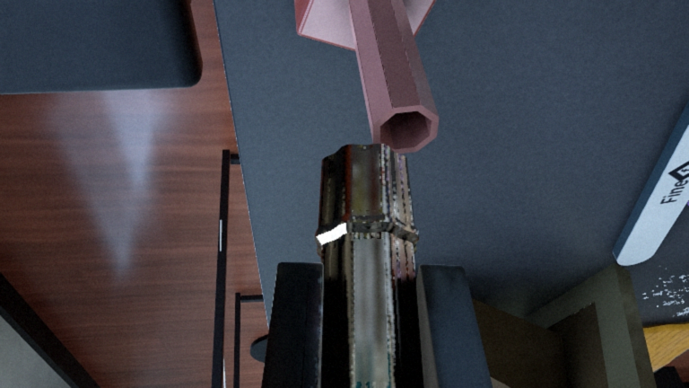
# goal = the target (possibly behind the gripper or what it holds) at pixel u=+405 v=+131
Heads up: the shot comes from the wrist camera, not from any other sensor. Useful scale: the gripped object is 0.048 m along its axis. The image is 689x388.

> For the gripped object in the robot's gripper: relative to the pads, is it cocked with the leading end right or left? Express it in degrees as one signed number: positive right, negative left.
-1
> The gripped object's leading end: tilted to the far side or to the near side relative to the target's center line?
Near side
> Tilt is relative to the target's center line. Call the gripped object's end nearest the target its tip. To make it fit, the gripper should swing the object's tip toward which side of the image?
Left
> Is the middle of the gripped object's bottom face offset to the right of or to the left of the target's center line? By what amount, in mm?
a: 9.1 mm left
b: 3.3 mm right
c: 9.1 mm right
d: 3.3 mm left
a
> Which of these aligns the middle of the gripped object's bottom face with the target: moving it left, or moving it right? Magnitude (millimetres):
9.1 mm right
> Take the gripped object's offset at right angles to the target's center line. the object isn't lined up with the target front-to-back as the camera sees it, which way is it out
back, away from the camera
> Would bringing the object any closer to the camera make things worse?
No
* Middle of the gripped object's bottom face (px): (364, 168)
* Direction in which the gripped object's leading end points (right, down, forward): [-0.01, -0.86, 0.51]
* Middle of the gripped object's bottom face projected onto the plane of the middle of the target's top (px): (360, 148)
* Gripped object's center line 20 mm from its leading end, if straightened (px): (379, 259)
